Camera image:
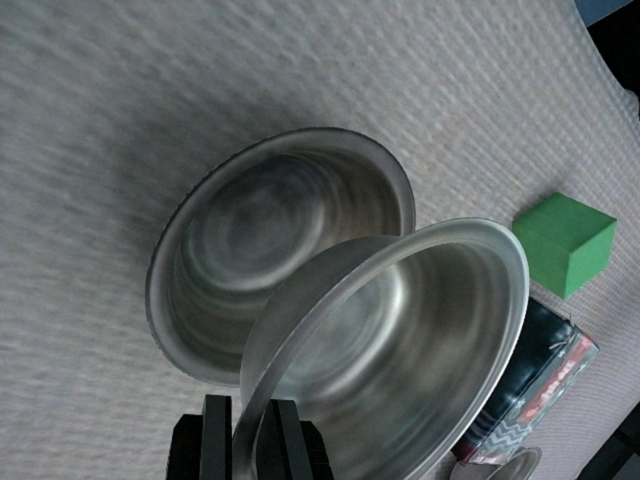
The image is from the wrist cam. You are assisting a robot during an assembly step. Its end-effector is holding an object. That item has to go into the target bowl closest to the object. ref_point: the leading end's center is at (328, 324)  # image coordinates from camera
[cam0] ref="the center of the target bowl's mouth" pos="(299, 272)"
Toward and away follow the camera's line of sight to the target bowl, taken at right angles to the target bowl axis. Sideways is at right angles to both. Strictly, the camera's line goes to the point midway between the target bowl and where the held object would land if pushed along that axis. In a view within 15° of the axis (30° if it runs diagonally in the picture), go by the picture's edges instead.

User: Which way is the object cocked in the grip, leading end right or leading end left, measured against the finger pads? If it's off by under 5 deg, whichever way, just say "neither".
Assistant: left
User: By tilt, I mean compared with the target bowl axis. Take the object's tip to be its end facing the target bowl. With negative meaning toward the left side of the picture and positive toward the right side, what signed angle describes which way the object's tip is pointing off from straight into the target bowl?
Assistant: -5°
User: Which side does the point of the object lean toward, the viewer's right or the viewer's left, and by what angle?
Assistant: The viewer's left, 5°
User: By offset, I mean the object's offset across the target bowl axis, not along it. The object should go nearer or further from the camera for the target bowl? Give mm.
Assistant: Nearer, 5.8 mm.
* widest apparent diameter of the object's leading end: 174 px
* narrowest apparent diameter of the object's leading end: 108 px
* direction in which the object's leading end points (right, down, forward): [-0.56, -0.42, 0.71]
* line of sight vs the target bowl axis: 45 deg
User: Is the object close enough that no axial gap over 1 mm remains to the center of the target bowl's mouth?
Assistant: no
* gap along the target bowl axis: 28.7 mm
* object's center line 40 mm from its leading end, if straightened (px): (387, 393)
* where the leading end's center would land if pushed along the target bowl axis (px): (296, 286)
